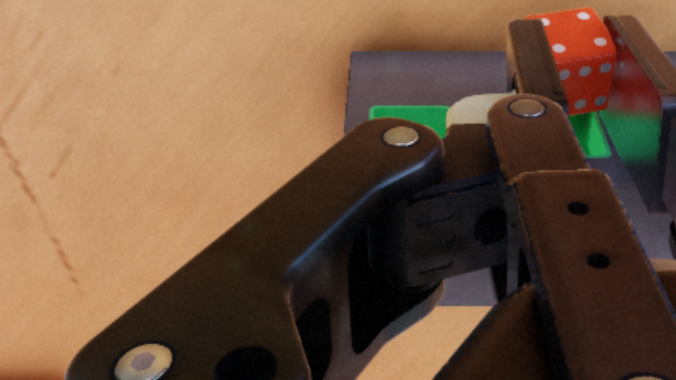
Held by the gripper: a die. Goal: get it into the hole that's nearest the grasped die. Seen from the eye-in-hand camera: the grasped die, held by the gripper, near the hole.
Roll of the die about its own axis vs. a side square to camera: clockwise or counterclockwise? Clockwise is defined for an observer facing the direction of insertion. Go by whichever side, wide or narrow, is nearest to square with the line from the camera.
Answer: Counterclockwise

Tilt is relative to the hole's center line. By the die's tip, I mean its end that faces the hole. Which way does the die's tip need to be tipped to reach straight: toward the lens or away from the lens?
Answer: Toward the lens, by 8°.

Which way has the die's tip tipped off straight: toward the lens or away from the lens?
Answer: Away from the lens, by 8°.

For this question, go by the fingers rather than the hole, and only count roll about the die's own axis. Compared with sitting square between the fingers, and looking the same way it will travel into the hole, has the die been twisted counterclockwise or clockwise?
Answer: counterclockwise

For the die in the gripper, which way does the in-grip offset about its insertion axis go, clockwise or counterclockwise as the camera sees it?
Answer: counterclockwise

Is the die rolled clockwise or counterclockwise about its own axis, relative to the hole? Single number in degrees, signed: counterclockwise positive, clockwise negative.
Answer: 12

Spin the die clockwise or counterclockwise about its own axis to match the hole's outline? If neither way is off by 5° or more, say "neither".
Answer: Clockwise

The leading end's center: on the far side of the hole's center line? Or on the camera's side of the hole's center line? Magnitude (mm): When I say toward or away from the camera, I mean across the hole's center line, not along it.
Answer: Far side, 3.3 mm

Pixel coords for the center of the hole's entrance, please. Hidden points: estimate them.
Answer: (560, 130)

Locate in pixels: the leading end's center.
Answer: (564, 91)

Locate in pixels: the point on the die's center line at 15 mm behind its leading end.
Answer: (571, 33)

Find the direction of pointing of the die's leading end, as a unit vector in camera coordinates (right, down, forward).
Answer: [0.02, 0.82, 0.58]

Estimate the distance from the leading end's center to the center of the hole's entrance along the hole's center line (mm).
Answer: 7.2 mm

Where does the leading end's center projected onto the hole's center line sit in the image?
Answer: (563, 100)

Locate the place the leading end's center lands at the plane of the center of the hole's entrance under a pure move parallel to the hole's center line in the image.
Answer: (560, 121)

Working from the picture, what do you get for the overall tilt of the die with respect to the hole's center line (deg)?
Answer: 8°
